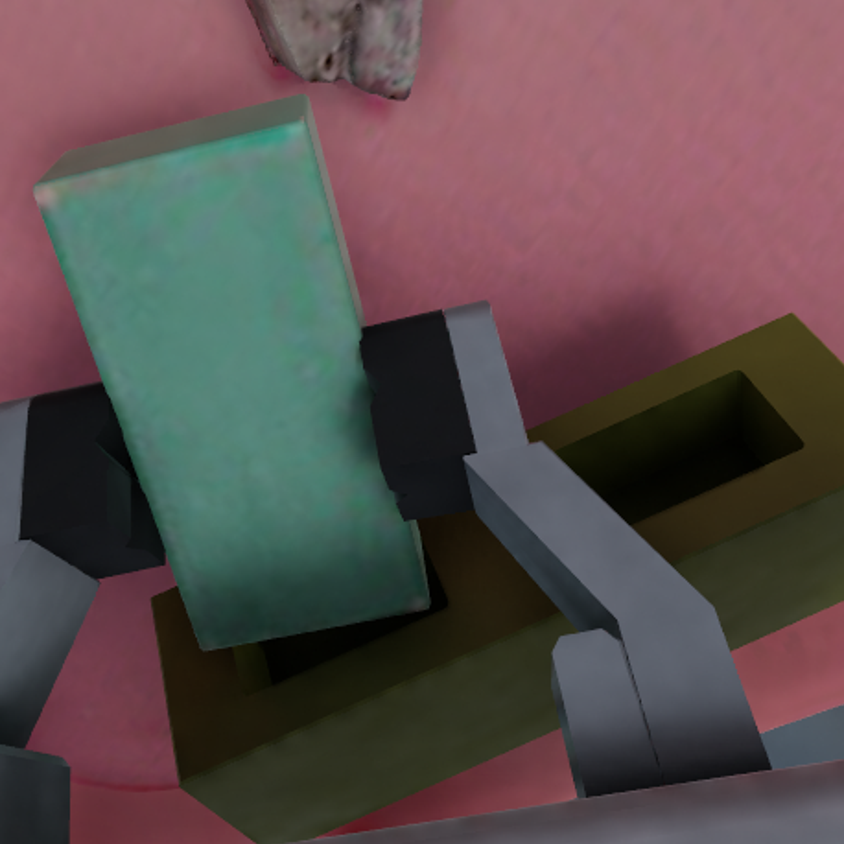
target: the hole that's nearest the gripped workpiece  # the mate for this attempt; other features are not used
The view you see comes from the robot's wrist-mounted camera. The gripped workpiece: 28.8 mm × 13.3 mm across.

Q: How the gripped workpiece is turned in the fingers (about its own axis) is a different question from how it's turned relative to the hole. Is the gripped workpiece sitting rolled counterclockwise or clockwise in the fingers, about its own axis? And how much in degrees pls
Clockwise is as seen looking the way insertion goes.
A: 1° counterclockwise

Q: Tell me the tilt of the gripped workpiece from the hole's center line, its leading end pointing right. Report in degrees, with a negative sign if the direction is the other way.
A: -2

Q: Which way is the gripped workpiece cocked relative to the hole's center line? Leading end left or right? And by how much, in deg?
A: 2° left

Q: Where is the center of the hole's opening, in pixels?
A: (331, 602)

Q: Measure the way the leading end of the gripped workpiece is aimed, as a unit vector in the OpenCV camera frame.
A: [0.24, 0.92, 0.32]

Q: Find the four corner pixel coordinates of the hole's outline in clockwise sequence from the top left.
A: (221, 598), (411, 514), (450, 605), (243, 698)

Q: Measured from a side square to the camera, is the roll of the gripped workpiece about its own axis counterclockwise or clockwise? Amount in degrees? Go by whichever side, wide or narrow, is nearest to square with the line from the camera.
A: 13° clockwise

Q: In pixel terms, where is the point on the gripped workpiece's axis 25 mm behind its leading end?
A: (265, 429)

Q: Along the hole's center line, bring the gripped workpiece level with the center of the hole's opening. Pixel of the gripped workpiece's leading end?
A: (337, 625)

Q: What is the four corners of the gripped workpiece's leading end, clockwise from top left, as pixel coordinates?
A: (212, 577), (420, 537), (432, 611), (200, 655)

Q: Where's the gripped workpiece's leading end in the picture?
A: (315, 593)

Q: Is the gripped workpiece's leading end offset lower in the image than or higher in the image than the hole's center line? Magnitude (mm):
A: 3 mm lower

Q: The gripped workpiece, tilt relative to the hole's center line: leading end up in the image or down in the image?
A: down

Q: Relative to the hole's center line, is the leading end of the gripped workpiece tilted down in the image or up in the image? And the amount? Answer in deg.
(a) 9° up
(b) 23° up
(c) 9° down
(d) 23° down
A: d

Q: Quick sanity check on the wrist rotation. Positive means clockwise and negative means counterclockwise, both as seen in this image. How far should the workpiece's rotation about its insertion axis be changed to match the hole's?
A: -11°

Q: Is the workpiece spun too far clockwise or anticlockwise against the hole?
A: clockwise

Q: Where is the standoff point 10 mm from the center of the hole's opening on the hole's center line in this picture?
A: (309, 570)

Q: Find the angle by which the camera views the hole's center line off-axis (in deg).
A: 28

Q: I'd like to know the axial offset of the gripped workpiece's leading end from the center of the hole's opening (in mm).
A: 10
